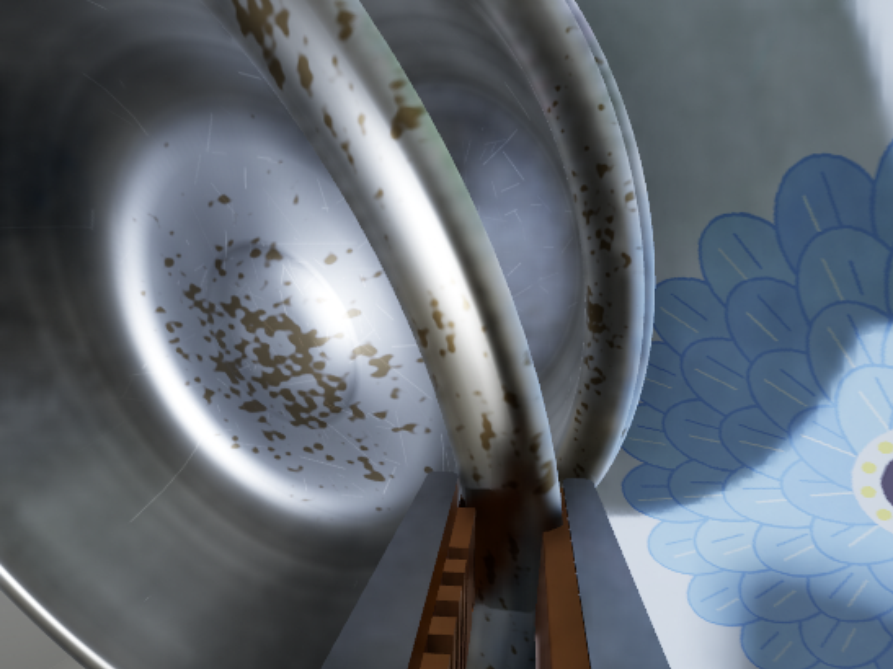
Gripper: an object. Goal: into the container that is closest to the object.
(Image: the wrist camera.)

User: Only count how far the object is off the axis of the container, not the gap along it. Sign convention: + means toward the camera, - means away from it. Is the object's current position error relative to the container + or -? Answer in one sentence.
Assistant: The error is +.
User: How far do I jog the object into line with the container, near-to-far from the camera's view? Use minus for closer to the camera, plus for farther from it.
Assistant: +1.9 mm
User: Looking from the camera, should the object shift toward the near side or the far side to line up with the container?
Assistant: Far side
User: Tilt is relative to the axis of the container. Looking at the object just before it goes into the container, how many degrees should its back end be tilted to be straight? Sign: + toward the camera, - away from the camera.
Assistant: -10°
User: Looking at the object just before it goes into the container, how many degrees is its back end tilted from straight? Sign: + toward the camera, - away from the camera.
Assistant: +10°
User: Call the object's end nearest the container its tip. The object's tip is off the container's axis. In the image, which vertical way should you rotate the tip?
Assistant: Down
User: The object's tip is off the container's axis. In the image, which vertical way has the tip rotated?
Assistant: Up
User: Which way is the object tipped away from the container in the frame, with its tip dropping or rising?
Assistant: rising
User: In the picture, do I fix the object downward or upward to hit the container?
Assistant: Fix it upward in the picture.
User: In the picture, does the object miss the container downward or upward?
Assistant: It misses downward in the picture.
